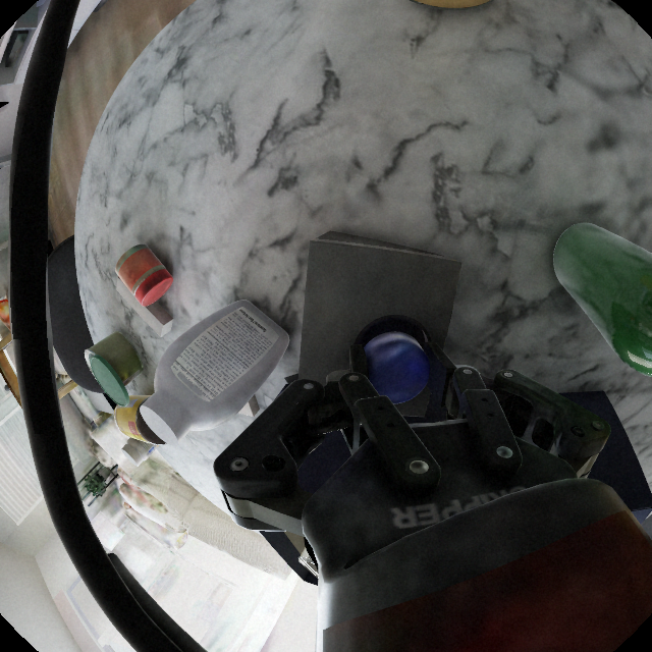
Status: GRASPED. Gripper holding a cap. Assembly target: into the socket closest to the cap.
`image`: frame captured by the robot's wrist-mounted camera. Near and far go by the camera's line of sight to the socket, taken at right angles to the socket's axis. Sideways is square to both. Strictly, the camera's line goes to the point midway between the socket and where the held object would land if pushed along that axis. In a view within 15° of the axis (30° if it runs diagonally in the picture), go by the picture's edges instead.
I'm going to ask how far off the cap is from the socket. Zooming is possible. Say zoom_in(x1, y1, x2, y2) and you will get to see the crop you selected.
zoom_in(290, 280, 450, 440)
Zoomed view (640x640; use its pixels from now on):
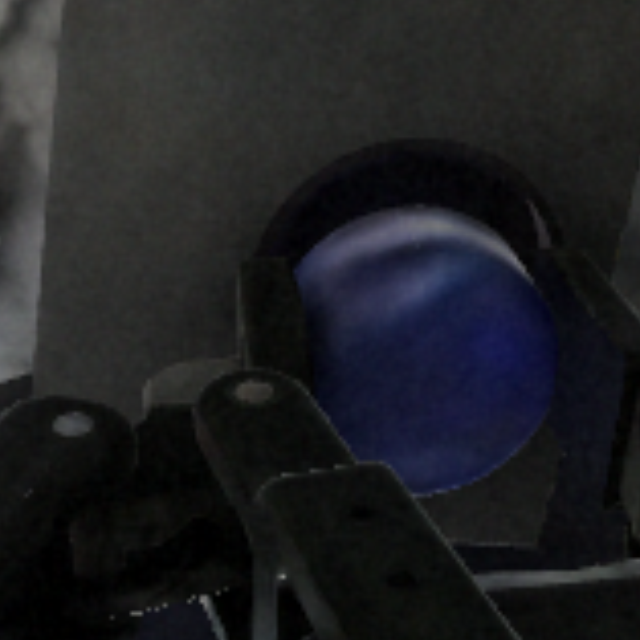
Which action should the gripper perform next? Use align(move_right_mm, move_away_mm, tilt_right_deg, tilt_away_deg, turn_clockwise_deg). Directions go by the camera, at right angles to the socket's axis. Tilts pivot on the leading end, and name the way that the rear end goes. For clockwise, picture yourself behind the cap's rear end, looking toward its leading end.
align(2.4, -3.1, -1, -4, 0)
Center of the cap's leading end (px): [403, 327]
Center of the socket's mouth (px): [410, 295]
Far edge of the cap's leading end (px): [437, 430]
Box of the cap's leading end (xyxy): [272, 205, 529, 437]
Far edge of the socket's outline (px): [450, 419]
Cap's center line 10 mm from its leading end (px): [415, 362]
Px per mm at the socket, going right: 6.8
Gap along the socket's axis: 3 mm
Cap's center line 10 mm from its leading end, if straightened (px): [413, 359]
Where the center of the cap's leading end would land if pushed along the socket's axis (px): [400, 319]
